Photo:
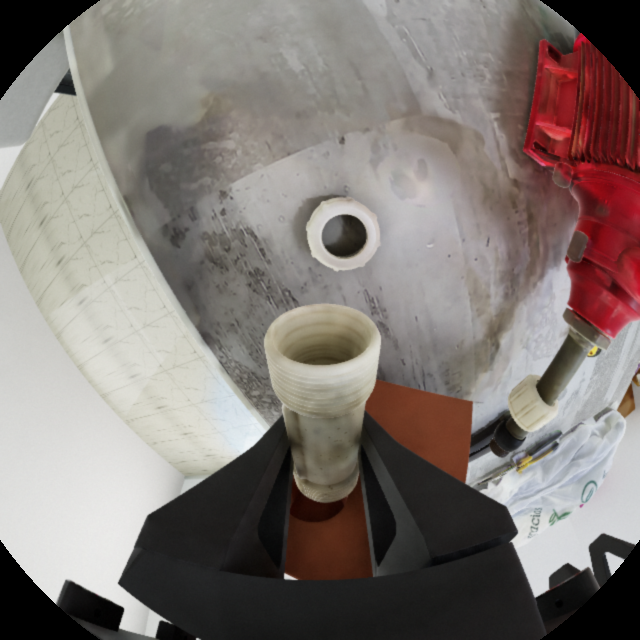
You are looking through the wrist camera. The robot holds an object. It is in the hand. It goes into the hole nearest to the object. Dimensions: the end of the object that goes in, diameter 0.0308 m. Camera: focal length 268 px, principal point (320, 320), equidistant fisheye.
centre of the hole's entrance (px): (314, 492)
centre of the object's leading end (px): (326, 475)
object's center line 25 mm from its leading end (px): (325, 451)
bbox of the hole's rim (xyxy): [280, 465, 347, 522]
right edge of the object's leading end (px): (357, 471)
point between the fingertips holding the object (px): (325, 421)
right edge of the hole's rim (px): (347, 488)
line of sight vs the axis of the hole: 24°
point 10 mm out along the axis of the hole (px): (312, 484)
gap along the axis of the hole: 0.0085 m
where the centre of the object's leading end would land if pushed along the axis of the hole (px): (326, 482)
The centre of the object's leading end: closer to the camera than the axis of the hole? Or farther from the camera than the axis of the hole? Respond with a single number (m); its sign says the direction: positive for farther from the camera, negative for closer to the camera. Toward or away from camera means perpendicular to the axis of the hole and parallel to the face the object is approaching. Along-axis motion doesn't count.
0.0052
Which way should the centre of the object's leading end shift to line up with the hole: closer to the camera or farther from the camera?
closer
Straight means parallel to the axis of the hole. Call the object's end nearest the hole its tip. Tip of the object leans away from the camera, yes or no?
Yes
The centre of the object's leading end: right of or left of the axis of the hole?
right
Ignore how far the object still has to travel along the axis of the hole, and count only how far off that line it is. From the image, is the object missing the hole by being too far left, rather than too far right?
No
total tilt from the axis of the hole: 4°
